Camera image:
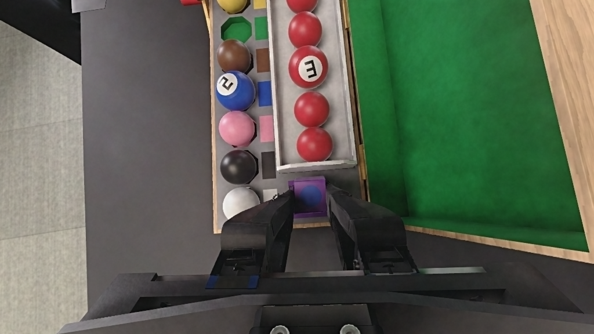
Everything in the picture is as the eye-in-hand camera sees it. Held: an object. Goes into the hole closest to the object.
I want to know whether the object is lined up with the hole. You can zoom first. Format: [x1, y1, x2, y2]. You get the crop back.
[260, 150, 360, 250]
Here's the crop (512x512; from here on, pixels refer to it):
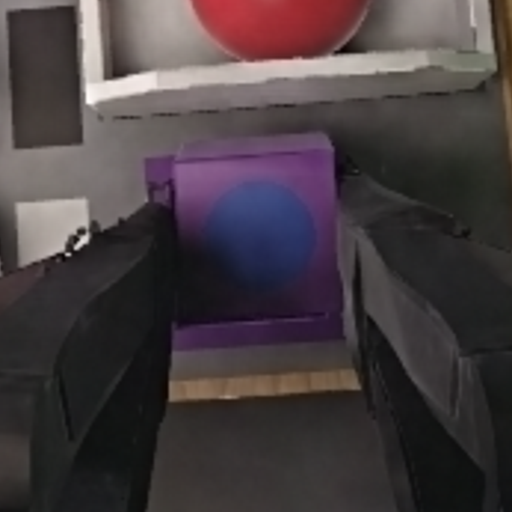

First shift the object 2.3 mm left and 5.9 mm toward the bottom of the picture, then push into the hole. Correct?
Not yet. Swing the object's back end 12 degrees toward the top of the picture, pivoting on its leading end. Then make that move, and slide it straight in.
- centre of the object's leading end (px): (259, 208)
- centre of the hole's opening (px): (245, 247)
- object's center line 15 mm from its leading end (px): (259, 226)
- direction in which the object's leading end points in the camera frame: [0.06, -0.07, 1.00]
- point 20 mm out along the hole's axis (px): (244, 247)
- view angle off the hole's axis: 1 degree

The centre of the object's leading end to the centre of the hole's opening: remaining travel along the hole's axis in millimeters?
Hard to tell when looking along the axis: probably 1 to 21 mm. A side view would help.
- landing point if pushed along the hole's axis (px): (258, 211)
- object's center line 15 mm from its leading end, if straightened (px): (259, 205)
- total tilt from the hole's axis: 12 degrees
